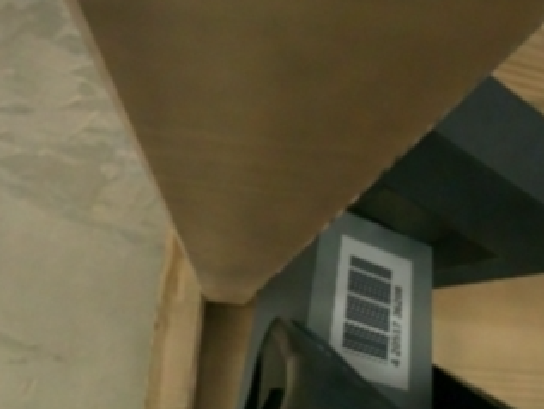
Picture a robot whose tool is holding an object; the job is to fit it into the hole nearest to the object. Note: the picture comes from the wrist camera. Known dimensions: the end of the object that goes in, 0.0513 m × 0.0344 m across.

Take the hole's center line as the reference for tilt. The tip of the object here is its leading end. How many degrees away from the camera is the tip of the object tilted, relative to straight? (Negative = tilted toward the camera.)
22°

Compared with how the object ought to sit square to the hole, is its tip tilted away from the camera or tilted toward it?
Away from the camera

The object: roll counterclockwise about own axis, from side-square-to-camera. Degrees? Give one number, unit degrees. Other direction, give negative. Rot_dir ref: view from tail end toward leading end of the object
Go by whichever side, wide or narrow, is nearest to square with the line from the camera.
-24

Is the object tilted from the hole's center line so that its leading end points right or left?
Left

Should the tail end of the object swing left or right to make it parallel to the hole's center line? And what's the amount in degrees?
Left, 15°

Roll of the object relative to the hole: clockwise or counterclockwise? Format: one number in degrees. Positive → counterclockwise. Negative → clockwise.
-1

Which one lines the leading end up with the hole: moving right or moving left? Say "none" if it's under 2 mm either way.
Right

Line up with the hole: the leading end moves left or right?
Right

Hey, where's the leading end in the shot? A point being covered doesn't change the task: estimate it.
(338, 269)

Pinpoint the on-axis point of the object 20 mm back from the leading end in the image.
(332, 325)

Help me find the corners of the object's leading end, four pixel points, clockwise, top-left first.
(325, 199), (433, 246), (346, 319), (258, 289)

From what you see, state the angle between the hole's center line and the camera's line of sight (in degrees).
70°

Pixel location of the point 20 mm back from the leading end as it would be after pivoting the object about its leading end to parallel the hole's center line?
(312, 328)

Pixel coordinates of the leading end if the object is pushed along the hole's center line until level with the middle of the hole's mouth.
(358, 223)

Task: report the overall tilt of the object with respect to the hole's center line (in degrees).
27°
